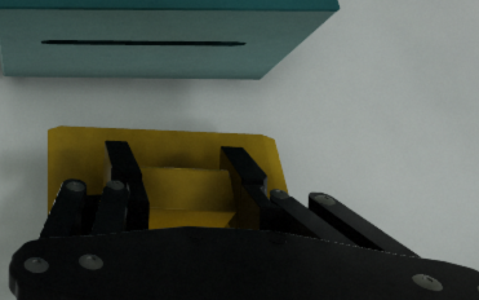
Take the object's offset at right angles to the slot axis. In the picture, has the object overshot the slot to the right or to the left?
It has overshot to the right.
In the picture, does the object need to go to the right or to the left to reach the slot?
It needs to go to the left.
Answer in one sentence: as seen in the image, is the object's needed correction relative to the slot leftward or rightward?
Its needed correction is leftward.
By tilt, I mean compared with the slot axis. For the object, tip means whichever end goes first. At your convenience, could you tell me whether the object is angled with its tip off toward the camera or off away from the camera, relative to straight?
Away
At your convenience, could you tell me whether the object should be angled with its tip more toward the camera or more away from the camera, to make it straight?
Toward
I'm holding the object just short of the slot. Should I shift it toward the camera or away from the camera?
I should shift it away from the camera.
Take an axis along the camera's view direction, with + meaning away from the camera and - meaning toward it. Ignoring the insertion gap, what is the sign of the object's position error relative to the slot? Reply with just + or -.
-
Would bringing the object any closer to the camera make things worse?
Yes
